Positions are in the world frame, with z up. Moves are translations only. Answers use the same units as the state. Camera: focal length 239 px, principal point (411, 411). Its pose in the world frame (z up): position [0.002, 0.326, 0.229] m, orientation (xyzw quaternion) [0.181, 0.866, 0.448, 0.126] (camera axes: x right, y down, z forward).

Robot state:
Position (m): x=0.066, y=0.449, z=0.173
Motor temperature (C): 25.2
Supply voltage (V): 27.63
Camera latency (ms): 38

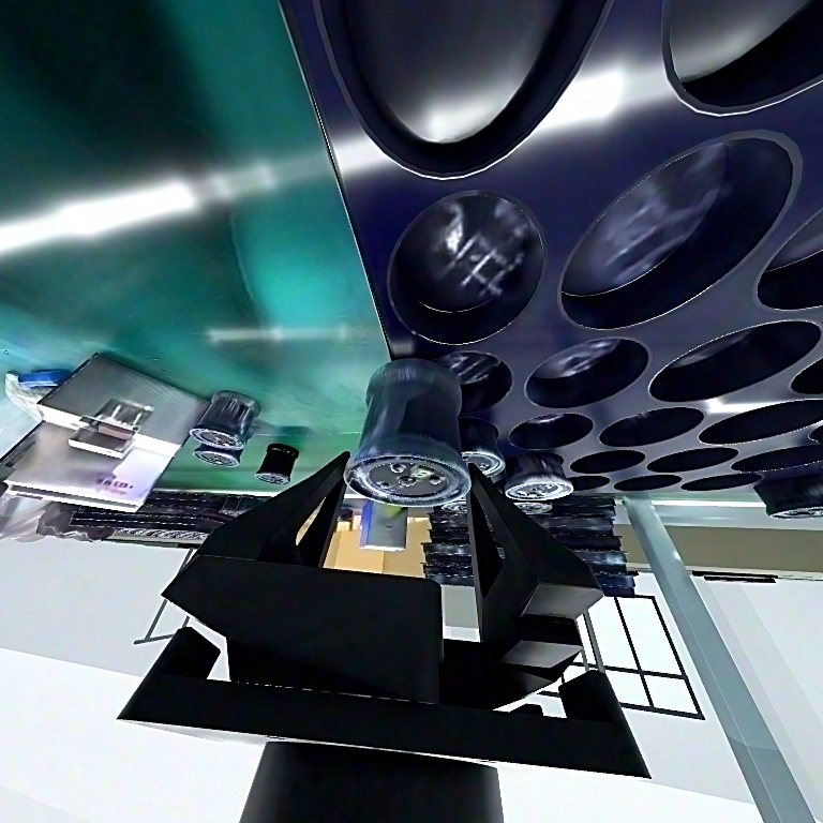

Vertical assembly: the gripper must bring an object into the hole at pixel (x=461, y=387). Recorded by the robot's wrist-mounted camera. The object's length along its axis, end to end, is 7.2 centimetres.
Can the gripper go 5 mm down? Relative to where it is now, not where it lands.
x=0.000, y=0.000, z=-0.005
